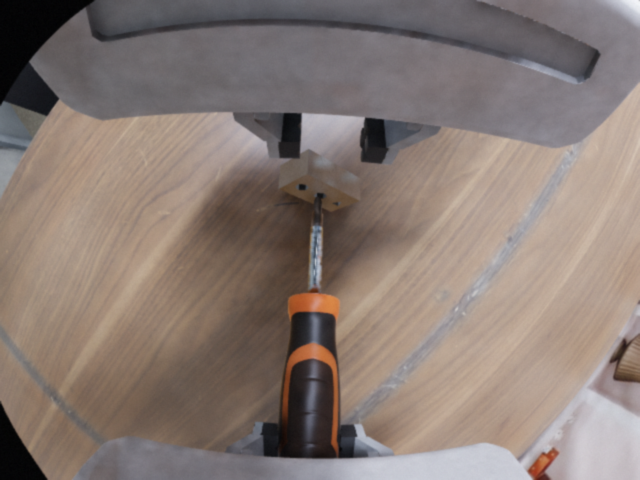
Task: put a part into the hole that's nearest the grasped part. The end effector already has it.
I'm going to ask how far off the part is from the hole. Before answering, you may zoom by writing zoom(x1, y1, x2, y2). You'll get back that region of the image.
zoom(270, 160, 370, 260)
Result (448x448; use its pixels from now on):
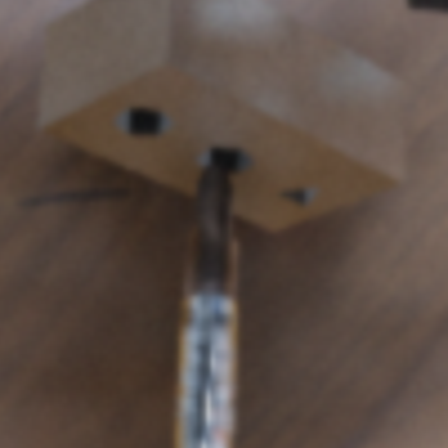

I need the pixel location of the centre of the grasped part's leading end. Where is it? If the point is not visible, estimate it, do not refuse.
[215, 165]

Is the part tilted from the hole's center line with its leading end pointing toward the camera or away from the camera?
away

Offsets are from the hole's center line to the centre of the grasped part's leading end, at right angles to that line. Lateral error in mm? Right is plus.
-1.6 mm

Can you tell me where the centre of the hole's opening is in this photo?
[225, 160]

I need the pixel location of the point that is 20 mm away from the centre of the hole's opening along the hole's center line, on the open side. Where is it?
[222, 277]

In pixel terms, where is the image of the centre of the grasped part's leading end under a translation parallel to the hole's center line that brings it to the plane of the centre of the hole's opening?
[215, 165]

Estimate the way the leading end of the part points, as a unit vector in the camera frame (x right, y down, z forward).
[0.03, -0.92, 0.39]

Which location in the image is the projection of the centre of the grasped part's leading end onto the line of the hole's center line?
[225, 161]

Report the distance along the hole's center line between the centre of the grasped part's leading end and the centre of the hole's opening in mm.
0.1 mm

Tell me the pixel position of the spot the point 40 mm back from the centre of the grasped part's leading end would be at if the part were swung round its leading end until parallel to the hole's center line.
[208, 406]
